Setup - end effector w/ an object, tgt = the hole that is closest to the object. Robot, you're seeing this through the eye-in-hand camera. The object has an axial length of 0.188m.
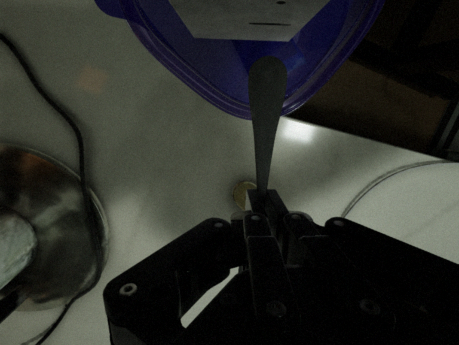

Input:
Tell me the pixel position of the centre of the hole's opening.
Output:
(270, 24)
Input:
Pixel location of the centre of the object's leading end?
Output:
(269, 55)
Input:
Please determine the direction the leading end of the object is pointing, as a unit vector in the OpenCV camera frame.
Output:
[0.02, -0.97, -0.25]
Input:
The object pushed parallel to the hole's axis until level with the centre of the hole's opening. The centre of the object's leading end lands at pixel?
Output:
(271, 21)
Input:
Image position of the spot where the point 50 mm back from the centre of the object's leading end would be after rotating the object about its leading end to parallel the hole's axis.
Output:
(262, 144)
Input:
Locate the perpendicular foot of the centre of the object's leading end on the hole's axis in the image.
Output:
(267, 57)
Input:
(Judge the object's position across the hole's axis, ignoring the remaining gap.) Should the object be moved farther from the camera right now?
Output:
Yes
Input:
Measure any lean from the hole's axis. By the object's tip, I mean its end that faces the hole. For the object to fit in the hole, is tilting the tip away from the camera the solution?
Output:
No
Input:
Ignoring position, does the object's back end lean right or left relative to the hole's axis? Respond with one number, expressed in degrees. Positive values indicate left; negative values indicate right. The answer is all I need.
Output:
-1
